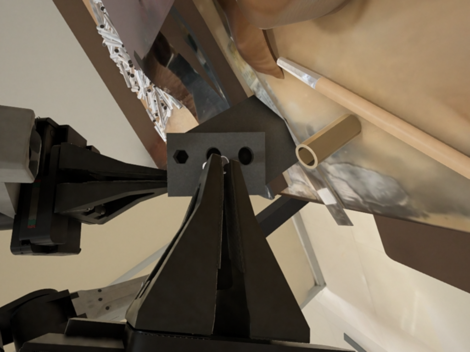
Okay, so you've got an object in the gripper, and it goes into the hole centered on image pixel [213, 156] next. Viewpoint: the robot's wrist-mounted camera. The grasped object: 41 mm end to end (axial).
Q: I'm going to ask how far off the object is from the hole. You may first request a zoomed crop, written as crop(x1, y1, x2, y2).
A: crop(140, 120, 240, 220)
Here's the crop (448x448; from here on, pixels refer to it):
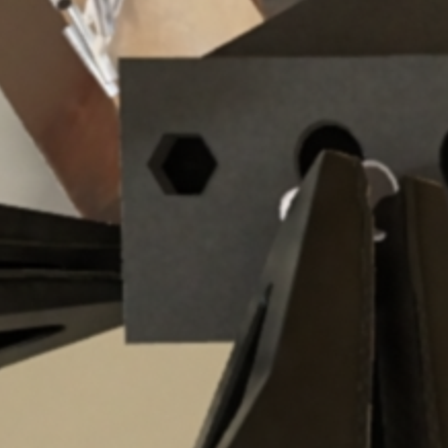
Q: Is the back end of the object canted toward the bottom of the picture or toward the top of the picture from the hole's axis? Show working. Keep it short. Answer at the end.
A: Leading end at x=296, y=212
30 mm back along its center line: x=348, y=204
If it were straight, that would be at x=280, y=215
The difference has a component of 10.7 px toward the top of the picture
At about 8.64 px/mm, that's 10.7 / 8.64 = 1.2 mm
Its back end leans asin(1.2 / 30) = 2° that way, so its leading end points toward the bottom of the picture
So: up
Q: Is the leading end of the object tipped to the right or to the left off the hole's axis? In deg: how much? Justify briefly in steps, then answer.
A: Leading end at x=296, y=212
30 mm back along its center line: x=348, y=204
If it were straight, that would be at x=280, y=215
The difference has a component of 67.4 px to the right
At about 8.66 px/mm, that's 67.4 / 8.66 = 7.8 mm
Its back end leans asin(7.8 / 30) = 15° that way, so its leading end points to the left
So: left, 15°
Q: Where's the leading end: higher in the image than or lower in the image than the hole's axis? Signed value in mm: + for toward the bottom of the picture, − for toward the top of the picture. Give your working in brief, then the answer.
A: Leading end at x=296, y=212, hole at x=329, y=162
Gap along the axis ≈ 8.8 mm
Pushed straight in, it lands at x=300, y=211
Its miss has a component of 49.6 px toward the bottom of the picture
Scale that way ≈ 6.79 px/mm
Offset = 49.6 / 6.79 = 7.3 mm
So: 7.3
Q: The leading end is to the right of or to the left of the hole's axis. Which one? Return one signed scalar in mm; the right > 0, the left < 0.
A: -4.3
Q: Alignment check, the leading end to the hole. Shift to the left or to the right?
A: right
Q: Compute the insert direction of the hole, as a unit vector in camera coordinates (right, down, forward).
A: [-0.05, -0.04, 1.00]
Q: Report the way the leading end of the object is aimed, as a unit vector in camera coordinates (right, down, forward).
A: [-0.30, 0.00, 0.95]
